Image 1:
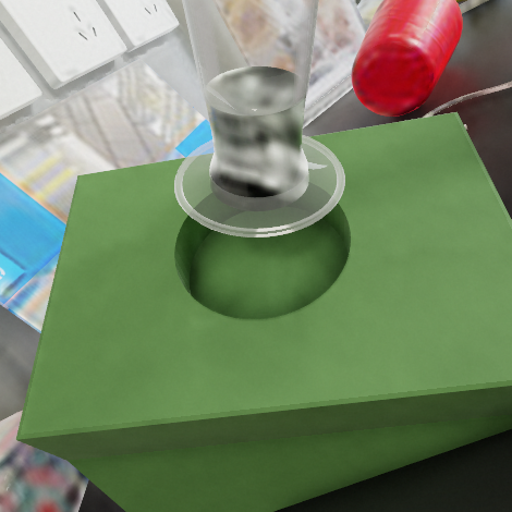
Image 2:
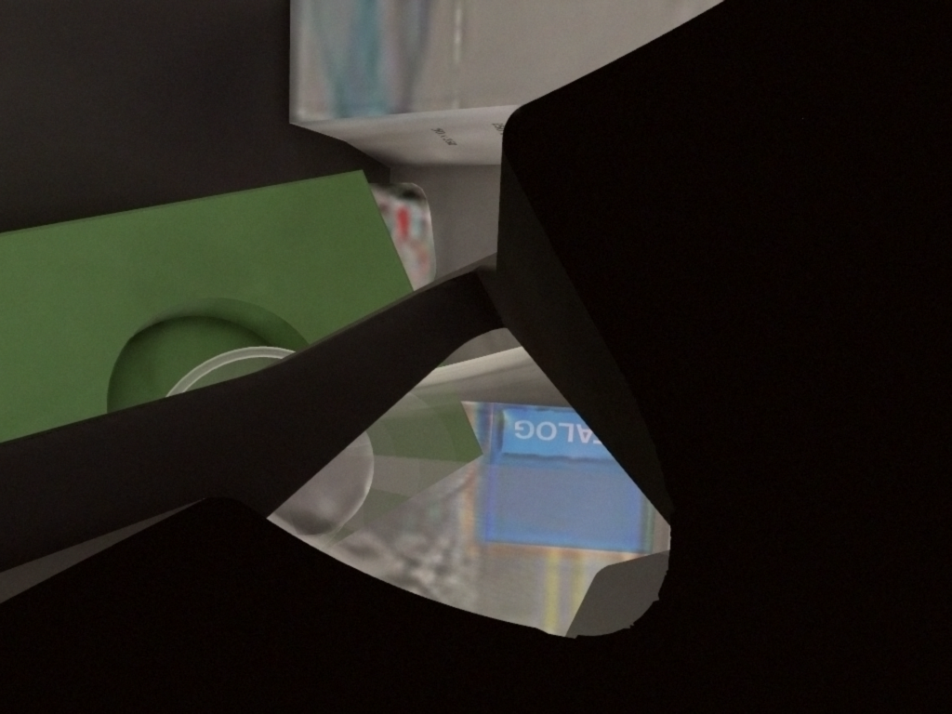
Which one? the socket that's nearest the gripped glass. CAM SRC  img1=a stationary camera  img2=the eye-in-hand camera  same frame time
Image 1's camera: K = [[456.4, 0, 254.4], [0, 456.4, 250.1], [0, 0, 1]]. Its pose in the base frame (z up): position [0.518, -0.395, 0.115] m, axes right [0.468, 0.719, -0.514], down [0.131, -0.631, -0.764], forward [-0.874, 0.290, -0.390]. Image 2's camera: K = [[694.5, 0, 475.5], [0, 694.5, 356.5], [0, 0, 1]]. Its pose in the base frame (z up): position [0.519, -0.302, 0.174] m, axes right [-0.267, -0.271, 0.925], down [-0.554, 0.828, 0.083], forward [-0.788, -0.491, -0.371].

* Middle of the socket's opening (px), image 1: (260, 239)
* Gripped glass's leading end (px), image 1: (259, 179)
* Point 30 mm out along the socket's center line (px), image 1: (240, 161)
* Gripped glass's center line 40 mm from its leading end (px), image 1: (252, 31)
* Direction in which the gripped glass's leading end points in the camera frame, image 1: [0.04, 0.69, 0.72]
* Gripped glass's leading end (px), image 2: (263, 458)
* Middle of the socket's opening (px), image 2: (230, 404)
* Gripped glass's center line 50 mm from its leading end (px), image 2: (371, 478)
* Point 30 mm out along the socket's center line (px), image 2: (286, 376)
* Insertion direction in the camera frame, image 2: [-0.62, 0.23, 0.75]
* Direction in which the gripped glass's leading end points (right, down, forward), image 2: [-0.58, 0.06, 0.81]
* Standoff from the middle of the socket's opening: 9.8 mm
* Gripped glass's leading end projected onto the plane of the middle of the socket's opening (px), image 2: (246, 464)
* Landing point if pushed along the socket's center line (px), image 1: (264, 202)
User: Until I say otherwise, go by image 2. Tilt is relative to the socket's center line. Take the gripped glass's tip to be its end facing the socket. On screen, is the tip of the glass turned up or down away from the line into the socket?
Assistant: up
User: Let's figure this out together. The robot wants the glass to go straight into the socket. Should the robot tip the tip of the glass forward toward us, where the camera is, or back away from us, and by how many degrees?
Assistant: Forward toward us, 7 degrees.
